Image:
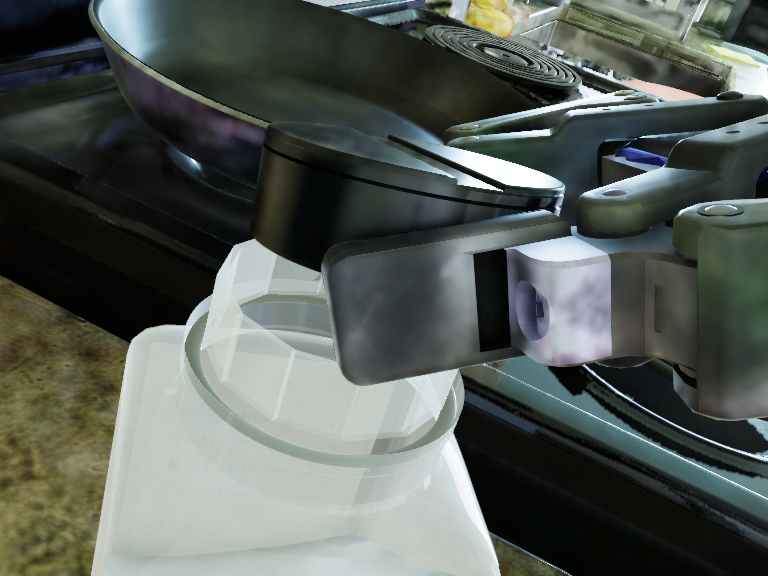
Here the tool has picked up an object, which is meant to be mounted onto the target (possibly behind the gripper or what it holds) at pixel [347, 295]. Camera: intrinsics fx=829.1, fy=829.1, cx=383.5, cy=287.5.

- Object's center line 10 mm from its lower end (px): (406, 202)
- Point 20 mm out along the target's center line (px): (375, 201)
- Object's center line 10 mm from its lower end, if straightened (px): (411, 207)
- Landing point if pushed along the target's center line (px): (381, 296)

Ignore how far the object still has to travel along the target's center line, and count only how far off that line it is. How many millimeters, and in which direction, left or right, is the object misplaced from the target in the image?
6 mm, right

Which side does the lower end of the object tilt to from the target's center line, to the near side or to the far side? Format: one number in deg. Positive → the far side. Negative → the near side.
-13

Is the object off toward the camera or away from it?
away

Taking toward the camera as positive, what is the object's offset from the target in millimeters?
-4 mm

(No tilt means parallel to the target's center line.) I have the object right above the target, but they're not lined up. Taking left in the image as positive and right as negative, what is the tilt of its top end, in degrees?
6°

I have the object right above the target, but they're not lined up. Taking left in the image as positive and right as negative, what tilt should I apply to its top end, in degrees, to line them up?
-6°
